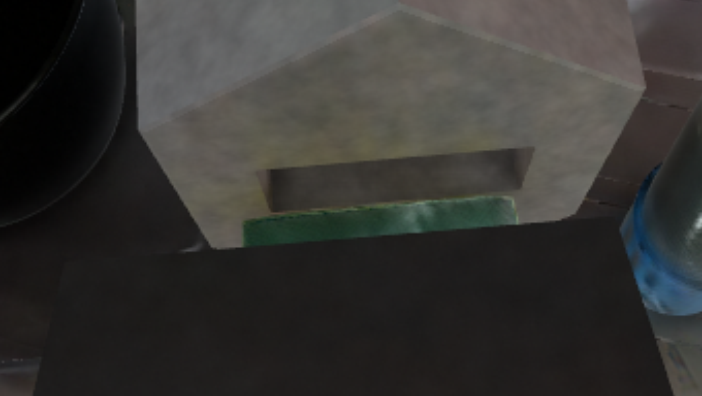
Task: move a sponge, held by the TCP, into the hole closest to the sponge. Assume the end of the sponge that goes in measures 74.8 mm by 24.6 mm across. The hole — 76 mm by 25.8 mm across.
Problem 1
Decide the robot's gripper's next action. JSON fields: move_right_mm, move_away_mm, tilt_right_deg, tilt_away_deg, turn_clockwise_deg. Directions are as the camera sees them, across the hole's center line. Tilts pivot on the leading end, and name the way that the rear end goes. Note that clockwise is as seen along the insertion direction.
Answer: {"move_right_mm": 6.4, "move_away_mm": -1.8, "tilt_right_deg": 0, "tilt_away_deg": -7, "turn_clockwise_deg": -1}
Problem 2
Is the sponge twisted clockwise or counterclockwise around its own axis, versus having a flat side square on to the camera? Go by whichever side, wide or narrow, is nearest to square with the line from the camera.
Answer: Clockwise
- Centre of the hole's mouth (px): (397, 181)
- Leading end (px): (378, 217)
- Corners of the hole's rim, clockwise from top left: (254, 170), (536, 145), (520, 190), (270, 212)
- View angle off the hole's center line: 62°
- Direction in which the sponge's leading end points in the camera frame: [-0.11, -0.99, 0.13]
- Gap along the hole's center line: 9.8 mm
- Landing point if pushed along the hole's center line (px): (375, 186)
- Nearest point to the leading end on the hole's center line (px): (400, 212)
